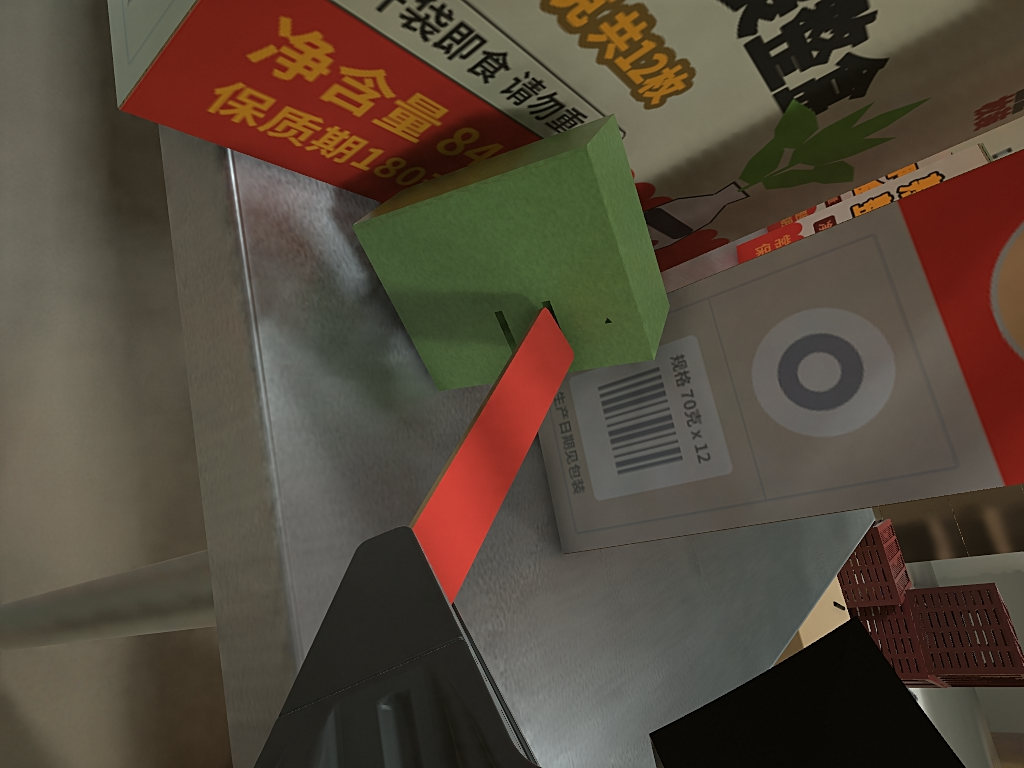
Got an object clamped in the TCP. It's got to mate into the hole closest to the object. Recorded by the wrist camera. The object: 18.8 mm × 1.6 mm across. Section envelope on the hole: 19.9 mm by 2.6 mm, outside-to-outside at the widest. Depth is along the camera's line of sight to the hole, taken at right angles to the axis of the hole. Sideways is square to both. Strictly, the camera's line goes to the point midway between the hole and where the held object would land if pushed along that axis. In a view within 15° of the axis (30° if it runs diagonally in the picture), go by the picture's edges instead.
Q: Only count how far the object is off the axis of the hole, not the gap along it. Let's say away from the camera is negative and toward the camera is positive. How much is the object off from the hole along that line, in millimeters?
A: +3 mm

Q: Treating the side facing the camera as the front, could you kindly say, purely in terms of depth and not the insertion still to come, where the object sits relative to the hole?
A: In front of it

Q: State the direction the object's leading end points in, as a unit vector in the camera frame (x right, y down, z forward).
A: [0.39, -0.68, 0.63]

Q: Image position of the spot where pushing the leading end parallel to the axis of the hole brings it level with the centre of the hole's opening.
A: (562, 323)

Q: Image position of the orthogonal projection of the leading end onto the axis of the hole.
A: (553, 337)

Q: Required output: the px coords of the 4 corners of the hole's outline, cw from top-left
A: (541, 302), (549, 300), (571, 357), (563, 358)

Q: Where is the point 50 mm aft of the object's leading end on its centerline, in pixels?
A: (486, 462)

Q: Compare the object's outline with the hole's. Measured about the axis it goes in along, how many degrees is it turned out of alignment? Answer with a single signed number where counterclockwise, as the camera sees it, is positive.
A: +6 degrees

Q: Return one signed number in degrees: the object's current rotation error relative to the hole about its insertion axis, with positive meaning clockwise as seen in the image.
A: -6

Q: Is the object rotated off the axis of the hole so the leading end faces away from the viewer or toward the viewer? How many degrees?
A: toward, 10°

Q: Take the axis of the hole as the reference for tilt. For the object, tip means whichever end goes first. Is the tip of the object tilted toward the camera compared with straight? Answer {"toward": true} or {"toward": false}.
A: {"toward": true}

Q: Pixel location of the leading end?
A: (558, 330)

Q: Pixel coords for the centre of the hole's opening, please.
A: (556, 330)

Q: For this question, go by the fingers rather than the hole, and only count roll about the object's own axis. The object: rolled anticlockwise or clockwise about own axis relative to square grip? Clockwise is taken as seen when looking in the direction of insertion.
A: anticlockwise
